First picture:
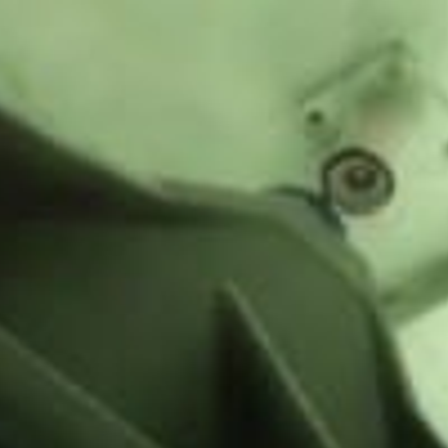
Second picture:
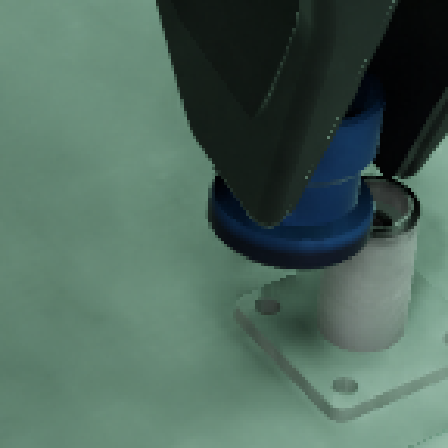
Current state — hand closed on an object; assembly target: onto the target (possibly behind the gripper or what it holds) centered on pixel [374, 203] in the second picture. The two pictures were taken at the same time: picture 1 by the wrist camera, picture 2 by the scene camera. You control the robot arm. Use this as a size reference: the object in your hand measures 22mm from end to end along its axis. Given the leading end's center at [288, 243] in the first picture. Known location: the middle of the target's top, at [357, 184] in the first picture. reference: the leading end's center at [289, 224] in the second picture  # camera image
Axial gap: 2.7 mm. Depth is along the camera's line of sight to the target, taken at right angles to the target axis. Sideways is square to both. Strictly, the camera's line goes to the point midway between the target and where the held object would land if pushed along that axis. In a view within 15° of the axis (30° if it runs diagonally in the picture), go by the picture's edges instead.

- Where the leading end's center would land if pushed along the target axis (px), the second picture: [287, 247]
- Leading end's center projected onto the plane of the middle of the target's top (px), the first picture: [294, 232]
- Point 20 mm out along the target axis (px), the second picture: [394, 28]

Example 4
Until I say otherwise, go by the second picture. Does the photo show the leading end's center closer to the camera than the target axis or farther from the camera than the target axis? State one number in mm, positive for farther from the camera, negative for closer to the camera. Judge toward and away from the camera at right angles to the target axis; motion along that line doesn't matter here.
-7.1

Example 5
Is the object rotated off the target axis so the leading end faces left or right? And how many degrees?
Left, 2°
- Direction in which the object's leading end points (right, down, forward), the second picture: [-0.18, 0.80, 0.58]

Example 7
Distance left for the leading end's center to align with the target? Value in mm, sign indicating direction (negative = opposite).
-7.3

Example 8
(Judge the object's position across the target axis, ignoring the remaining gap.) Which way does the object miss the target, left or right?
left

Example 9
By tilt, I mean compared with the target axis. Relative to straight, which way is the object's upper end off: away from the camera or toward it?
Its upper end is off away from the camera.

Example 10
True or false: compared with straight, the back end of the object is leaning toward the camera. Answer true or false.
false
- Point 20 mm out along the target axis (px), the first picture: [313, 268]

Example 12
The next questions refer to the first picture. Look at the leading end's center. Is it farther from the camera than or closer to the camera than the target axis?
Farther

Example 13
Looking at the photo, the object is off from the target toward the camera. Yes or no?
No
